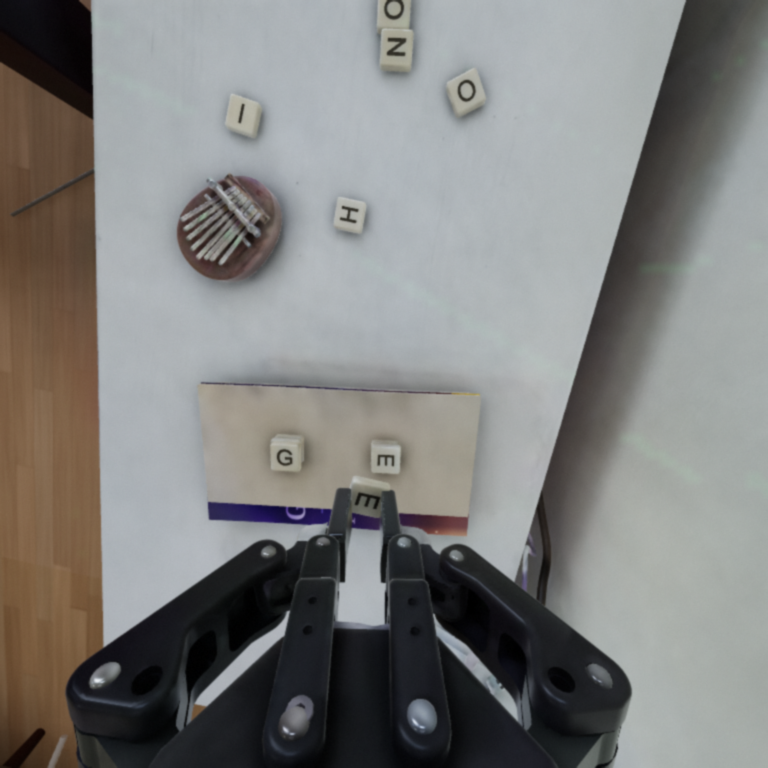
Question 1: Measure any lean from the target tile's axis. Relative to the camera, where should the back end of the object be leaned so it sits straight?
Toward the camera
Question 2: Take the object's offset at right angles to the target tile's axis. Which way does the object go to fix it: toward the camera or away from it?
Away from the camera, 5.6 mm.
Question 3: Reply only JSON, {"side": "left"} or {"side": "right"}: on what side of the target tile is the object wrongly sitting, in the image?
{"side": "left"}
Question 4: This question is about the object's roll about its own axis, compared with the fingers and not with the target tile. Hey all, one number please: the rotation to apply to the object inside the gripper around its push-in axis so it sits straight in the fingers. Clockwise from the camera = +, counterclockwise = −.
-13°
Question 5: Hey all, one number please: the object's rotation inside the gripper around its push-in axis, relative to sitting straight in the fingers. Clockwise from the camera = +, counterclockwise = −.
13°
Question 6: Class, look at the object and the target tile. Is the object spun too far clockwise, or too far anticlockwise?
clockwise
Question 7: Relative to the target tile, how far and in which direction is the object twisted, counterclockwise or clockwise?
It's twisted 15° clockwise.
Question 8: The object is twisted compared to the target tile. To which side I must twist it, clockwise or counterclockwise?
Counterclockwise
